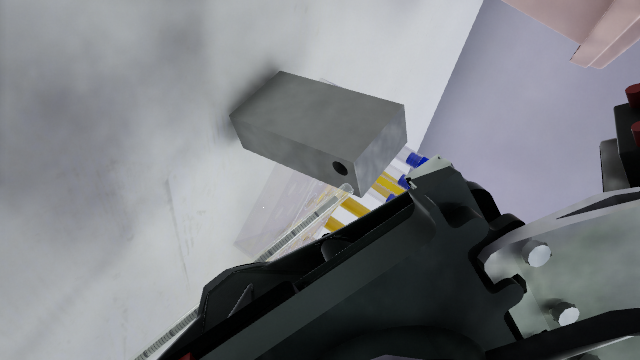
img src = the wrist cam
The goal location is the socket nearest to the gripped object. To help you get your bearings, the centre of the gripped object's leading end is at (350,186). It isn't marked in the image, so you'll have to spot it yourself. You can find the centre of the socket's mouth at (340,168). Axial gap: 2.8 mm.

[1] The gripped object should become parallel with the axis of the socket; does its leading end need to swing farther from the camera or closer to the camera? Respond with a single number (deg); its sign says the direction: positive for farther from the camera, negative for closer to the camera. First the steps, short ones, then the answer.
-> If it were straight, the gripped object would be seen about 61° from end-on
It's seen about 79° from end-on
Its tail end leans 79 - 61 = 18° farther from the camera, so its leading end points closer to the camera
So: 18
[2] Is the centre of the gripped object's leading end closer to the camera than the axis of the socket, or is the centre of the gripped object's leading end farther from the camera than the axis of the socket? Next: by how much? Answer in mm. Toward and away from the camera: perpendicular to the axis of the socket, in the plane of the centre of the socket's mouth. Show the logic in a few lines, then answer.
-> Leading end at (350,186), socket at (340,168)
Gap along the axis ≈ 2.8 mm
Pushed straight in, it lands at (354,182)
Its miss has a component of 1.0 px farther from the camera
Scale that way ≈ 1.14 px/mm
Offset = 1.0 / 1.14 = 0.9 mm
So: farther, 0.9 mm
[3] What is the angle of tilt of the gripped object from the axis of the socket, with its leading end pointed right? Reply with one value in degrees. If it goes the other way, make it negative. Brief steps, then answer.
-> Leading end at (350,186)
50 mm back along its center line: (260,260)
If it were straight, that would be at (278,272)
The difference has a component of 21.2 px left
At about 2.47 px/mm, that's 21.2 / 2.47 = 8.6 mm
Its tail end leans asin(8.6 / 50) = 10° that way, so its leading end points right
So: 10
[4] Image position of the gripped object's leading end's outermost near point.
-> (351,185)
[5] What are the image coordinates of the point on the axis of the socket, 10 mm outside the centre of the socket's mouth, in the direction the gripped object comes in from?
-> (326,183)
